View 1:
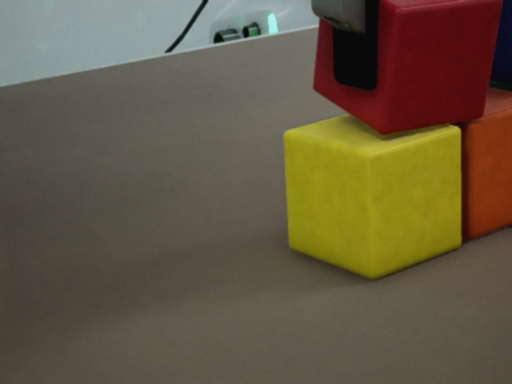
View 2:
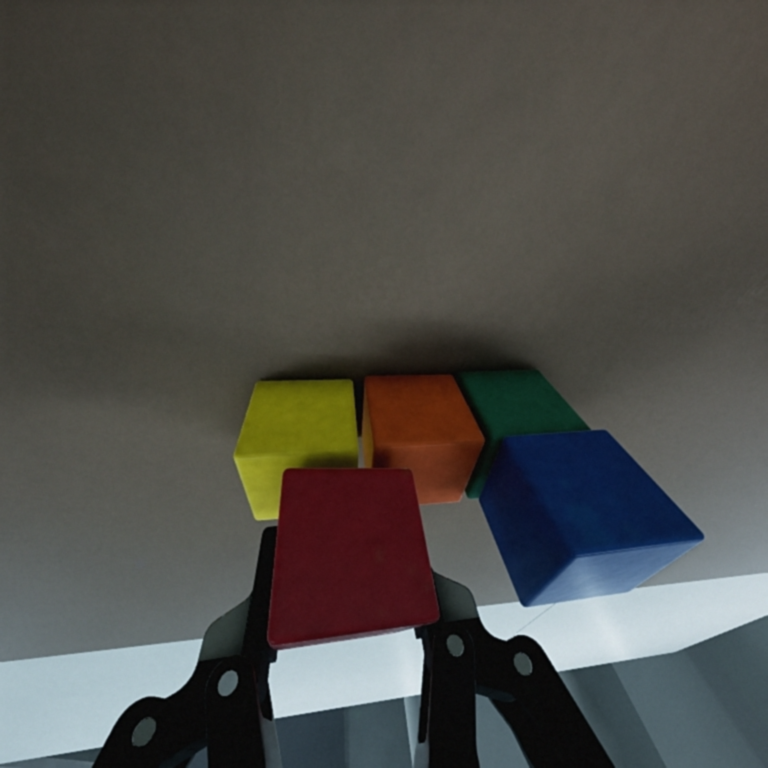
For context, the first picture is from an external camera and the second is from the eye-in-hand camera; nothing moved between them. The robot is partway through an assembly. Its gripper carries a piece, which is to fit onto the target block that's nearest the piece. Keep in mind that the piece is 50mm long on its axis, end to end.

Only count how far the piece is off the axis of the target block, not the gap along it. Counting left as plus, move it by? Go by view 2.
17.4 mm
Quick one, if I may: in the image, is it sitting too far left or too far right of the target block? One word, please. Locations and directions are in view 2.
right
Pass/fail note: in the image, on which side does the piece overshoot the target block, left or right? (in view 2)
Right
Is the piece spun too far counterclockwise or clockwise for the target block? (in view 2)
Clockwise
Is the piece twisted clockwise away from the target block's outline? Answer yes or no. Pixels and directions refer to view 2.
Yes
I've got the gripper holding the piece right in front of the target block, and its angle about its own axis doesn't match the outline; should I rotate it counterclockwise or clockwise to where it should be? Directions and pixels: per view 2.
Rotate it 9° counterclockwise.
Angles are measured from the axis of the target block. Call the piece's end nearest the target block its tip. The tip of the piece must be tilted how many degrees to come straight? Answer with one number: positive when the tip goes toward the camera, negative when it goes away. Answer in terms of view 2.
-11°
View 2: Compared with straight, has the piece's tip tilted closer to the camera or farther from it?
Closer to the camera.
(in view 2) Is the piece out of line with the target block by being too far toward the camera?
Yes
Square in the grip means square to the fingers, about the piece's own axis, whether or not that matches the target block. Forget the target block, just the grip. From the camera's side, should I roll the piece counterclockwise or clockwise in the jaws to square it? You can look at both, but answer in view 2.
counterclockwise
